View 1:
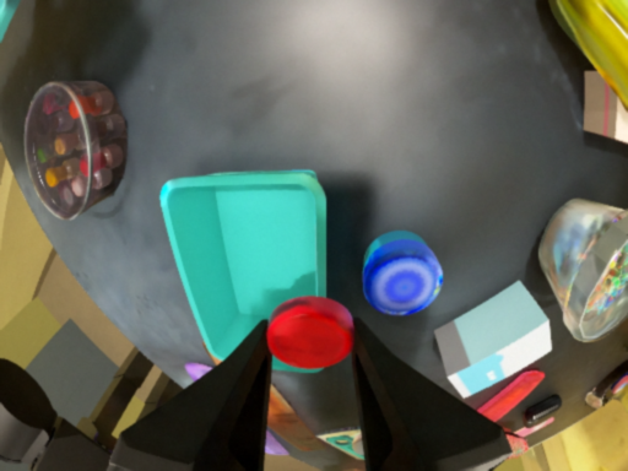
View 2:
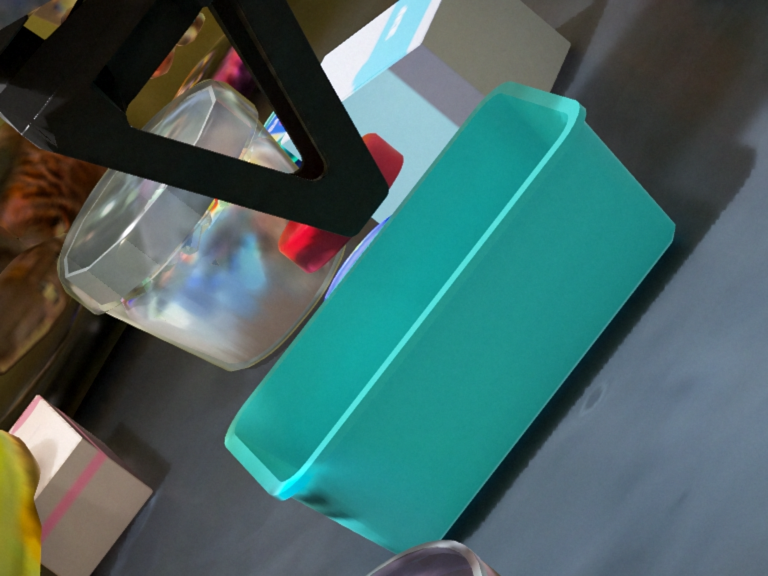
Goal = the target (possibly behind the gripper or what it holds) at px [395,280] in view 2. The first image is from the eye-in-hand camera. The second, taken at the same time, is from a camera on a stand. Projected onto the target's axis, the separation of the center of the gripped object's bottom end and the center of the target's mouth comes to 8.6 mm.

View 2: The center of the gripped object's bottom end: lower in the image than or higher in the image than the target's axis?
Higher

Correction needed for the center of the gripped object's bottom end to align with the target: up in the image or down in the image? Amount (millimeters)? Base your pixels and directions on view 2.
6.0 mm down

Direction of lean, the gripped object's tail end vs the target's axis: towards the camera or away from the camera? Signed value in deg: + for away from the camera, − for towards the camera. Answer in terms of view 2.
+7

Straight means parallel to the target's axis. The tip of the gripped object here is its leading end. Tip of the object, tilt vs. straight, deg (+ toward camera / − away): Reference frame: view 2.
7°

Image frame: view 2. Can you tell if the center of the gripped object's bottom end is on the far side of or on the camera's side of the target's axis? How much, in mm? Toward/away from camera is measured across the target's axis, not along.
28.5 mm to the far side

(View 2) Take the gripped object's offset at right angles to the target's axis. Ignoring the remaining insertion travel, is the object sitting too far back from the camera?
Yes.
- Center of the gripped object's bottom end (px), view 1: (310, 327)
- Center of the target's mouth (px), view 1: (249, 296)
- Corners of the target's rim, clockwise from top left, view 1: (164, 187), (315, 183), (319, 370), (215, 356)
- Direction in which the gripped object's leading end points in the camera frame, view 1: [-0.02, -0.46, 0.89]
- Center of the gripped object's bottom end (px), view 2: (356, 215)
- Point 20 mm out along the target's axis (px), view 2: (328, 226)
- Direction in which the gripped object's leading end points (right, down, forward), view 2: [0.76, 0.62, 0.17]
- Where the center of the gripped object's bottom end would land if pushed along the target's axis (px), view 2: (384, 237)
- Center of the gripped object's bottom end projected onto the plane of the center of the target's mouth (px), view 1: (312, 313)

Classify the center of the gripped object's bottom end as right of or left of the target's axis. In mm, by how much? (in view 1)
29.1 mm right

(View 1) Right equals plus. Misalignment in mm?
29.1 mm
